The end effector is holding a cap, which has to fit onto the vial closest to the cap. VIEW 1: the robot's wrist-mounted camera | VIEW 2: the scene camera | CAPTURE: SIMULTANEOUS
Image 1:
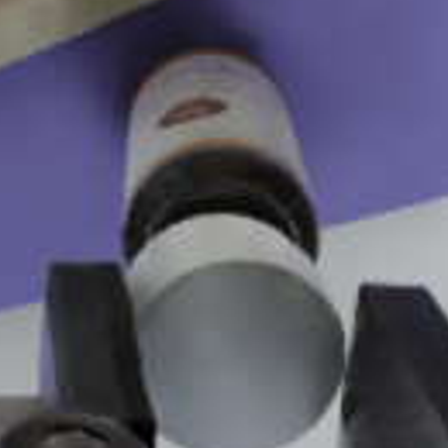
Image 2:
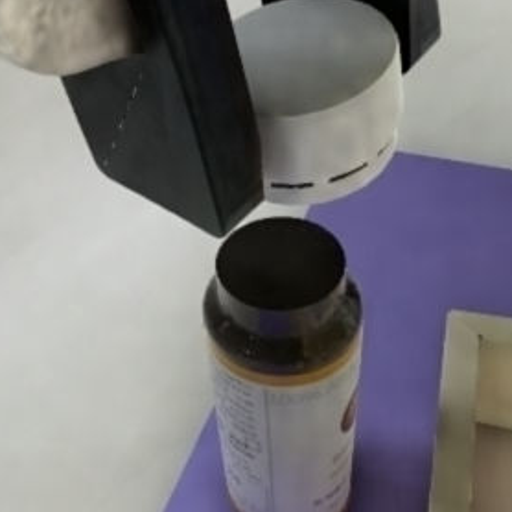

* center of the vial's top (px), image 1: (223, 269)
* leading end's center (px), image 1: (217, 306)
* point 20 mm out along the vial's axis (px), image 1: (230, 333)
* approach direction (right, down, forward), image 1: [0.11, -0.25, 0.96]
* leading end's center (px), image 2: (306, 143)
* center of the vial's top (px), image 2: (279, 260)
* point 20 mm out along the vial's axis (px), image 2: (274, 151)
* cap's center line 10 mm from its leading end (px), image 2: (297, 76)
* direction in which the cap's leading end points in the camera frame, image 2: [0.28, 0.63, 0.73]
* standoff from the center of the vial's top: 21.8 mm
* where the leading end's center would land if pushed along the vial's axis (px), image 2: (307, 265)
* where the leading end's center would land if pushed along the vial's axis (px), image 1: (211, 239)
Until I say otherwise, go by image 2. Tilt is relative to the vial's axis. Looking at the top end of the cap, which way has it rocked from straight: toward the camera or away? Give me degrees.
Toward the camera, 4°
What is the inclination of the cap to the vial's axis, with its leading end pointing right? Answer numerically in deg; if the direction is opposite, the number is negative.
5
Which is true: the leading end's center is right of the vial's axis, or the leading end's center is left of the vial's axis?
right
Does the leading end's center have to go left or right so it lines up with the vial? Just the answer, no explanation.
left
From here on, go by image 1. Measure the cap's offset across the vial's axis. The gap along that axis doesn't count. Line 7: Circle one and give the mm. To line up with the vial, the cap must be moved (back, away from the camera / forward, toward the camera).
Back, away from the camera, 3.8 mm
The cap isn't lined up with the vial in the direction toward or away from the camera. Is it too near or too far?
Too near
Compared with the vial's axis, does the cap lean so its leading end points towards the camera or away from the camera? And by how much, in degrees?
3° towards
